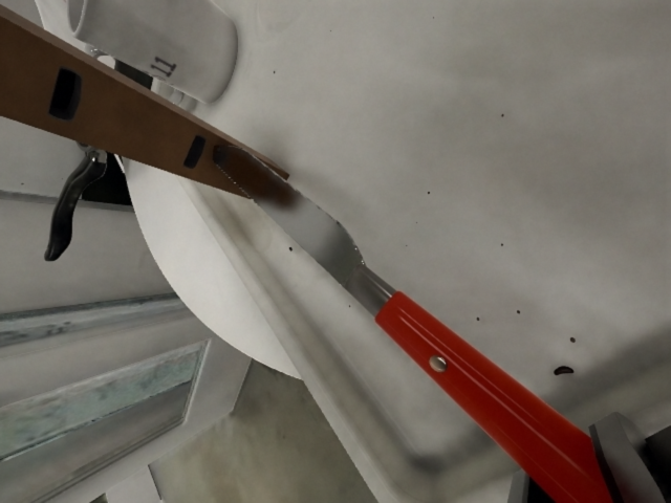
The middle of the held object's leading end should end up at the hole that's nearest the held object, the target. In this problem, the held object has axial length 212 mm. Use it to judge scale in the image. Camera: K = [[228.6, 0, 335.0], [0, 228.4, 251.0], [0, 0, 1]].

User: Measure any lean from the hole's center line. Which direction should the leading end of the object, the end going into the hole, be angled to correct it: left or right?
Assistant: right
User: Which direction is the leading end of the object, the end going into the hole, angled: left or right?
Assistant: left
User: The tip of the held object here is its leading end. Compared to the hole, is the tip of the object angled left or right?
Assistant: Left.
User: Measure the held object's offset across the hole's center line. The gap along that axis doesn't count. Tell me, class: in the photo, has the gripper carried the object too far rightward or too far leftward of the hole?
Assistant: It has carried it too far rightward.
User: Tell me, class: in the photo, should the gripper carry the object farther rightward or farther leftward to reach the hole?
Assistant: It should carry it farther leftward.
